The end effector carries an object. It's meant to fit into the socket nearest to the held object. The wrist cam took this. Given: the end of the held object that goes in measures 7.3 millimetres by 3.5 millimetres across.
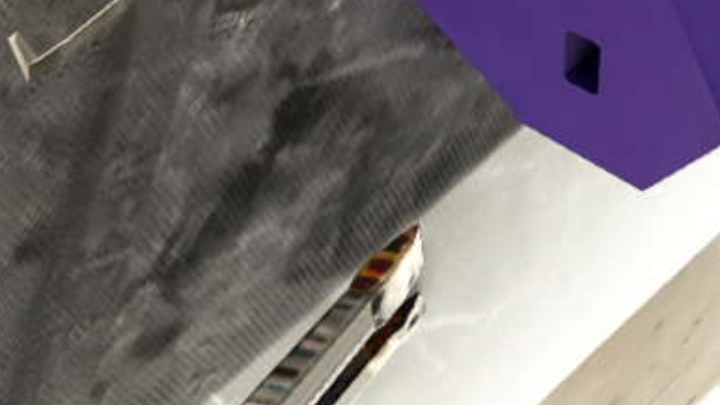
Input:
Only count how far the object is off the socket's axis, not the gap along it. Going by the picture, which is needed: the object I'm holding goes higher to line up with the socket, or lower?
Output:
higher
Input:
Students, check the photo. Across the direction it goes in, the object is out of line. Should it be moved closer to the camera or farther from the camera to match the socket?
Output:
Farther
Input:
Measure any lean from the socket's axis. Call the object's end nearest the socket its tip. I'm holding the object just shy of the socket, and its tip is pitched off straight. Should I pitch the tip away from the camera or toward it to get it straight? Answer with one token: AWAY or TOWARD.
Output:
TOWARD
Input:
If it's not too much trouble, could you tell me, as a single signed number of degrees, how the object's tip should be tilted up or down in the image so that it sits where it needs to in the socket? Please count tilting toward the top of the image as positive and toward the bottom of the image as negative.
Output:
-6.4°
